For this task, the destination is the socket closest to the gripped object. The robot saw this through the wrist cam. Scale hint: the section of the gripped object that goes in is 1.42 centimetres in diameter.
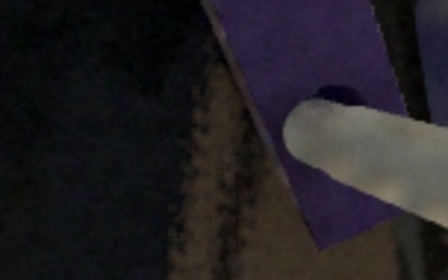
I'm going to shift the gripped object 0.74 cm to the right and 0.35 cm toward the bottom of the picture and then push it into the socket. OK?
No. Tilt the gripped object's back end 12° to the left and 10° toward the bottom of the picture, pivoting on its leading end. Then make that move, and push it straight in.
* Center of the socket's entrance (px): (334, 119)
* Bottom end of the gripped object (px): (312, 130)
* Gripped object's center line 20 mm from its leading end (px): (360, 147)
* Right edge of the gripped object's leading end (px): (341, 124)
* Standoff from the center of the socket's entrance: 1.22 cm
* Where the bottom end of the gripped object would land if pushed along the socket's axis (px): (298, 109)
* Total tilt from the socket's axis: 16°
